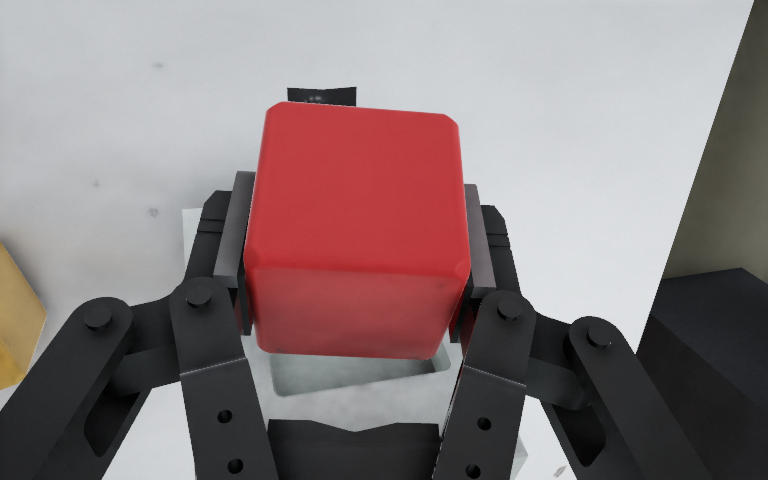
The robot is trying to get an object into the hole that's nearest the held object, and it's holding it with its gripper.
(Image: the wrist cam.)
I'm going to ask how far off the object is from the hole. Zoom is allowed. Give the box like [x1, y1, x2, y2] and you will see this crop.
[120, 40, 560, 480]
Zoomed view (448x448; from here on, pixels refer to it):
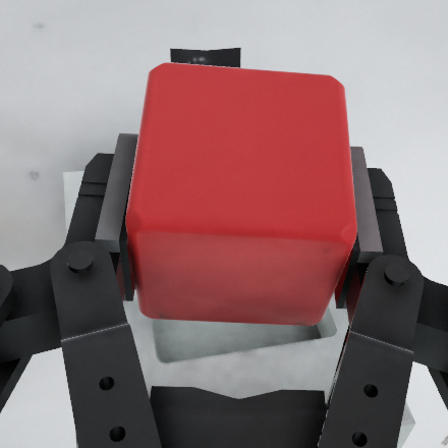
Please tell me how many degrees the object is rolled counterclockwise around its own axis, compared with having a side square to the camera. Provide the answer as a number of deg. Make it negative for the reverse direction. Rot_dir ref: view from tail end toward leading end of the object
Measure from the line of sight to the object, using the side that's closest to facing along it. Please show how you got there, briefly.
Across its leading end, its midline runs from (149, 242) to (317, 251)
Square to the camera, that would run from (150, 237) to (317, 256)
So it's rolled about 4° counterclockwise
Final answer: 4
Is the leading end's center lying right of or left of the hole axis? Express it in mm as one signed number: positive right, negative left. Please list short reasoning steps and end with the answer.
Leading end at (234, 247), hole at (232, 277)
Gap along the axis ≈ 18.5 mm
Pushed straight in, it lands at (229, 287)
Its miss has a component of 1.5 px left
Scale that way ≈ 3.27 px/mm
Offset = 1.5 / 3.27 = 0.5 mm
Final answer: -0.5
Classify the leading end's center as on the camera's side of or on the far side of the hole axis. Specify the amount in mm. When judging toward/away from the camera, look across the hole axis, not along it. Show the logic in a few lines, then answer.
Leading end at (234, 247), hole at (232, 277)
Gap along the axis ≈ 18.5 mm
Pushed straight in, it lands at (229, 287)
Its miss has a component of 10.4 px towards the camera
Scale that way ≈ 2.59 px/mm
Offset = 10.4 / 2.59 = 4.0 mm
Final answer: camera's side, 4.0 mm
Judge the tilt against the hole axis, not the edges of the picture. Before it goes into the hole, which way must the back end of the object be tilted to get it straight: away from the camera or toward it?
The back end must be tilted 11° away from the camera.
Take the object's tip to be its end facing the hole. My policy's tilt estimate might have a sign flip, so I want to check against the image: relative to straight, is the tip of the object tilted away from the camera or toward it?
The tip is tilted away from the camera.
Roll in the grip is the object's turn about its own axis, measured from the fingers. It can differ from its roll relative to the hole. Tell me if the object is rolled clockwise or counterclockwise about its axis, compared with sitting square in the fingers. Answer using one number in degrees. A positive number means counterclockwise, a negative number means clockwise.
0
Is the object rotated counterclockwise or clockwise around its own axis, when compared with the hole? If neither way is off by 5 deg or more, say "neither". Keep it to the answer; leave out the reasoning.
clockwise
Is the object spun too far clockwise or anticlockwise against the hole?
clockwise
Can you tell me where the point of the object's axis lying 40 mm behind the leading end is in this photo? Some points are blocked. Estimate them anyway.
(244, 160)
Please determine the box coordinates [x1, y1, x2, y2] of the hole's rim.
[136, 208, 339, 364]
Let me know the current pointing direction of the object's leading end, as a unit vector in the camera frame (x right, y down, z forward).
[-0.10, 0.56, 0.82]
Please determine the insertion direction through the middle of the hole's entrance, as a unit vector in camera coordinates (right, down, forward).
[-0.11, 0.71, 0.70]
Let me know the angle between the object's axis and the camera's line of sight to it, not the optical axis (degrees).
30 deg
